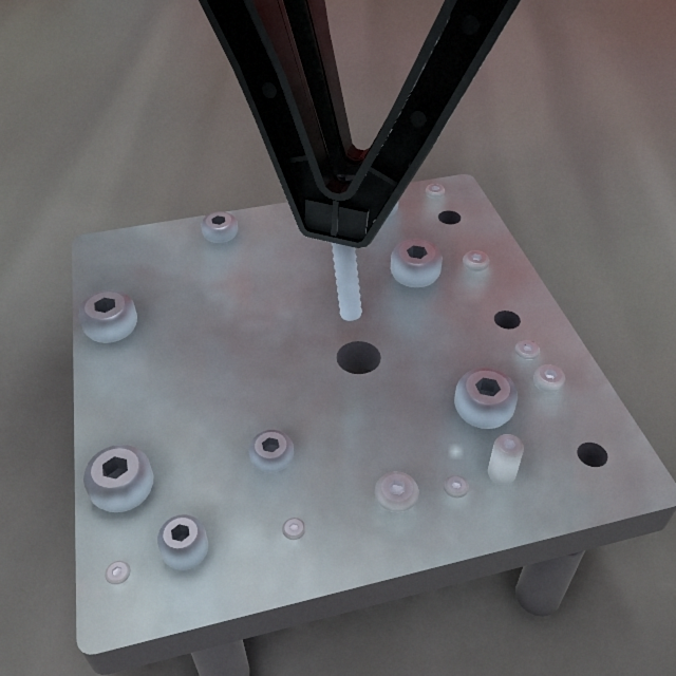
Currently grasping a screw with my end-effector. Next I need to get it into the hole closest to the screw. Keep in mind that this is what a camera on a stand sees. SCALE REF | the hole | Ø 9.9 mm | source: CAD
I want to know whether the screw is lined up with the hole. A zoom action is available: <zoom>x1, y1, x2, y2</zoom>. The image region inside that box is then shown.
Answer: <zoom>220, 200, 440, 420</zoom>
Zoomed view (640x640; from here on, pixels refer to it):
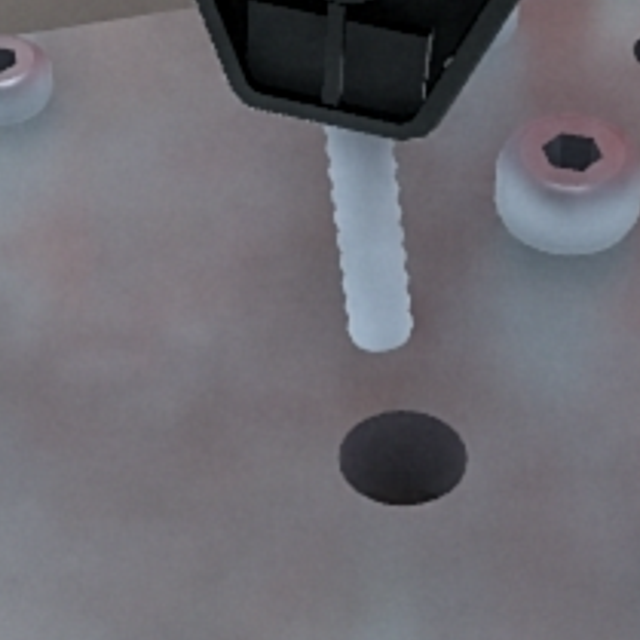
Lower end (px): [381, 335]
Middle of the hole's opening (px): [402, 457]
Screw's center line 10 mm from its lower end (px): [368, 221]
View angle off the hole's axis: 42 degrees
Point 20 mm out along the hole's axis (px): [406, 265]
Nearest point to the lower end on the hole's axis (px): [404, 380]
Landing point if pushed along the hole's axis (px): [380, 412]
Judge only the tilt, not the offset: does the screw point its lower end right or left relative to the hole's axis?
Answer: Right
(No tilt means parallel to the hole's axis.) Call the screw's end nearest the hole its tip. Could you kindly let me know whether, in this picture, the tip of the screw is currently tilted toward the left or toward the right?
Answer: The tip is tilted toward the right.
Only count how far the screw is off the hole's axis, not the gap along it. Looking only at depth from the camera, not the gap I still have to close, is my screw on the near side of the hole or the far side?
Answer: It's on the far side.
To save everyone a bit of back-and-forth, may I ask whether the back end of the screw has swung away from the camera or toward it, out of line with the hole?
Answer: Away
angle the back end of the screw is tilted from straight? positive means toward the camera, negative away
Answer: -11°
